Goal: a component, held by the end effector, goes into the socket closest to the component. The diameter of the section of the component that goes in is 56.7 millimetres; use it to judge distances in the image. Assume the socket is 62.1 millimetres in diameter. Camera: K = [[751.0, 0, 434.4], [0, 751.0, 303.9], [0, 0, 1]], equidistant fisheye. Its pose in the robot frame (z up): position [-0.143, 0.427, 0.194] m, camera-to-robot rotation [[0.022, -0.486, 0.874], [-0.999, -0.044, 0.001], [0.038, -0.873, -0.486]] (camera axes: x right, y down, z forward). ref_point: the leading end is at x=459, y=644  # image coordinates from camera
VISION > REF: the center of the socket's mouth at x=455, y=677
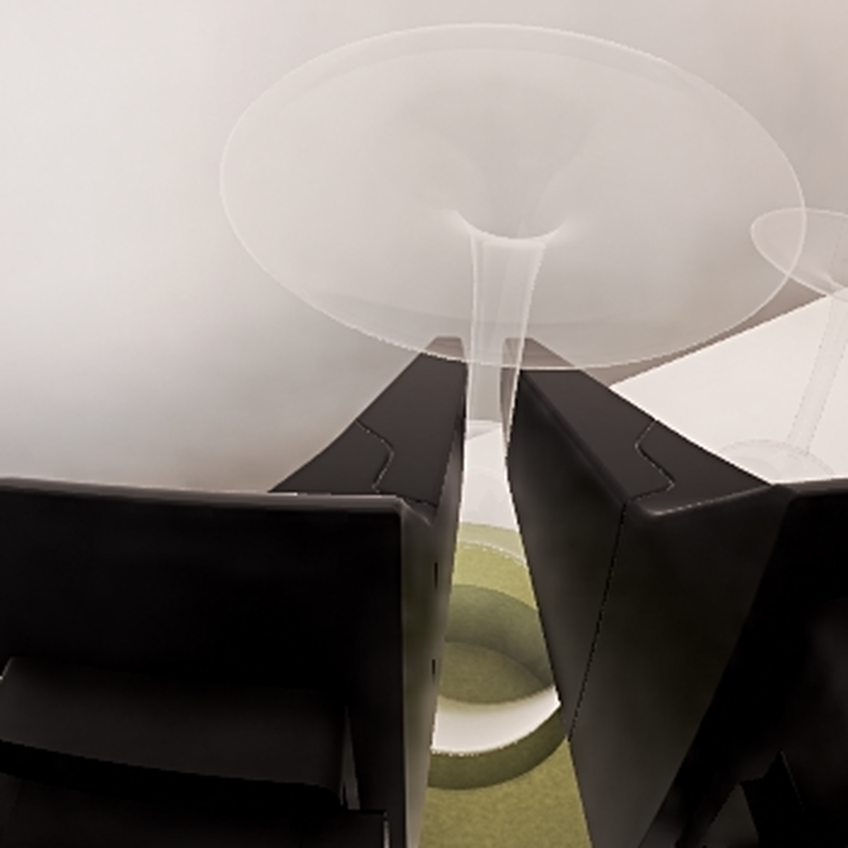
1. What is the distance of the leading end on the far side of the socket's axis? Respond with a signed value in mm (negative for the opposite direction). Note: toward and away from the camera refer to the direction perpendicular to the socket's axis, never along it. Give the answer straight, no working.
-1
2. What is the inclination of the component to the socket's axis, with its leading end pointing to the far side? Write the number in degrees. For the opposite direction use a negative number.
+15
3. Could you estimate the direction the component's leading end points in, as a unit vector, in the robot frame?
[0.26, -0.02, -0.96]
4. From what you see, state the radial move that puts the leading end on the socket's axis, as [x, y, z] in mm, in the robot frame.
[0.5, 0.1, 0.0]
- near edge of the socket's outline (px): x=442, y=789
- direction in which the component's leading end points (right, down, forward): [-0.01, 0.72, 0.70]
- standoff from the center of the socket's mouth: 16 mm
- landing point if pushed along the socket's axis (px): x=455, y=679
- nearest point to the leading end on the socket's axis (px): x=458, y=642
